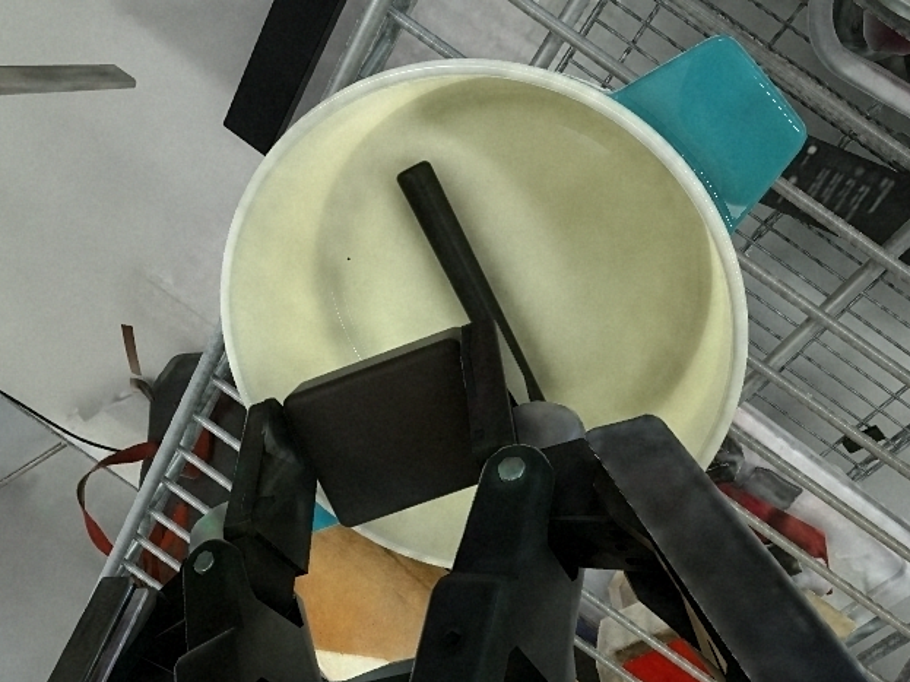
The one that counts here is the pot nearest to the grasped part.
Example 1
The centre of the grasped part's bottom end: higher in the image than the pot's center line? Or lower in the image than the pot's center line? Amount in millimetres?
lower, 14.9 mm
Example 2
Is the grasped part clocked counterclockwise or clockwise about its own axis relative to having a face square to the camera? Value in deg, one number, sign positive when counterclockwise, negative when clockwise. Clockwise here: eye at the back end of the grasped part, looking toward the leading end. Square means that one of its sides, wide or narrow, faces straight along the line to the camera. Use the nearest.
-33
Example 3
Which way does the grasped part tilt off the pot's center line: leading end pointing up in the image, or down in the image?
down
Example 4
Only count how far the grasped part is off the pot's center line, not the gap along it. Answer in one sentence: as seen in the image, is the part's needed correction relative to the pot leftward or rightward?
Its needed correction is rightward.
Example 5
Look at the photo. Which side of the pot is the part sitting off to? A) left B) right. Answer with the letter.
A
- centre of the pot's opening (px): [453, 357]
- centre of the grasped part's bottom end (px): [409, 416]
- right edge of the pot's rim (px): [729, 391]
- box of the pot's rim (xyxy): [228, 74, 734, 566]
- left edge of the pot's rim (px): [227, 329]
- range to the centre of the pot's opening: 16.9 cm
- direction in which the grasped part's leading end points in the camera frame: [0.27, -0.37, 0.89]
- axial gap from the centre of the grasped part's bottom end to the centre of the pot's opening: 4.5 mm
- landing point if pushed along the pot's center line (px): [414, 408]
